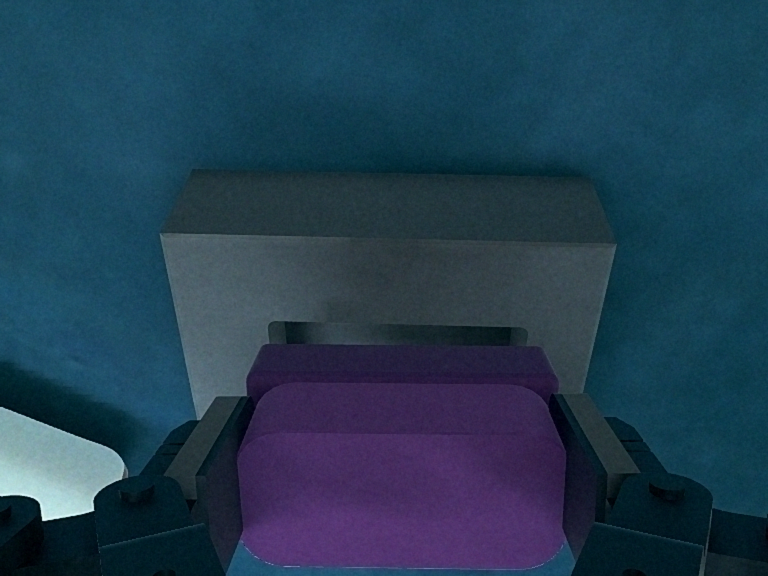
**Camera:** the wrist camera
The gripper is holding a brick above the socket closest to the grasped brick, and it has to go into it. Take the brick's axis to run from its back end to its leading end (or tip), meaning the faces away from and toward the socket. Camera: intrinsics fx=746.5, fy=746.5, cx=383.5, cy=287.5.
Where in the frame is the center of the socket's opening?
(396, 374)

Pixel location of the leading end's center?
(401, 408)

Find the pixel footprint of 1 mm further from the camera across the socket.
2.7

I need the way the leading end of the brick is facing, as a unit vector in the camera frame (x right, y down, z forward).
[0.02, -0.30, 0.95]

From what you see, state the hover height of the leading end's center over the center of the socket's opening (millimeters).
26.8 mm

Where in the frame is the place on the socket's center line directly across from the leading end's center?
(394, 448)

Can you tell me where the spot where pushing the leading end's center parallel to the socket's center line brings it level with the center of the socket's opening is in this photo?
(402, 335)

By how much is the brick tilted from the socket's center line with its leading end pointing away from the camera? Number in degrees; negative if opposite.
19.0

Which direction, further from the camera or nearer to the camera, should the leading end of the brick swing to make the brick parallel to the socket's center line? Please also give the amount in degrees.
nearer, 19.0 degrees

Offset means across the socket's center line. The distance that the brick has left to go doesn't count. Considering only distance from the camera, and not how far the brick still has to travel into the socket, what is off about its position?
It is too close to the camera
